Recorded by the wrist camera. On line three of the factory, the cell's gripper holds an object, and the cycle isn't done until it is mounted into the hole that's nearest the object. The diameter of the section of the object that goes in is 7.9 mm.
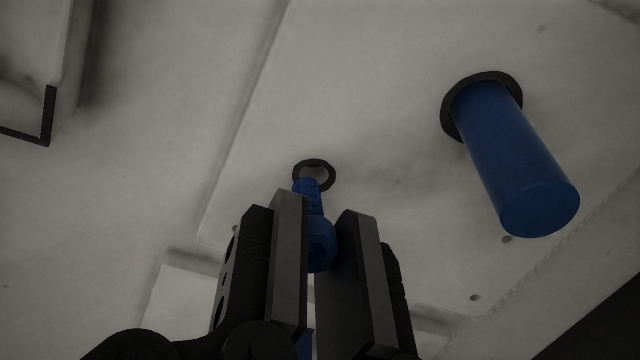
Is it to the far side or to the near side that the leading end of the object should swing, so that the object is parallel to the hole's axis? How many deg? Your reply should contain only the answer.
near side, 5.5°
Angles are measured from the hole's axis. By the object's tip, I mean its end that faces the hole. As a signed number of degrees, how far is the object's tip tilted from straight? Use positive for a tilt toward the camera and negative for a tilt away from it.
-5.5°
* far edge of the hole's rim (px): (314, 188)
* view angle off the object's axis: 33.8°
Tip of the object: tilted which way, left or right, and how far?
3.2° to the left
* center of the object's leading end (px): (305, 188)
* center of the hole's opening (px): (313, 176)
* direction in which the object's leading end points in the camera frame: [-0.08, -0.54, 0.84]
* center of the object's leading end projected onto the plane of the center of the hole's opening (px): (305, 176)
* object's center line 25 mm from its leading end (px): (311, 246)
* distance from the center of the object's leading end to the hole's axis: 2.4 mm
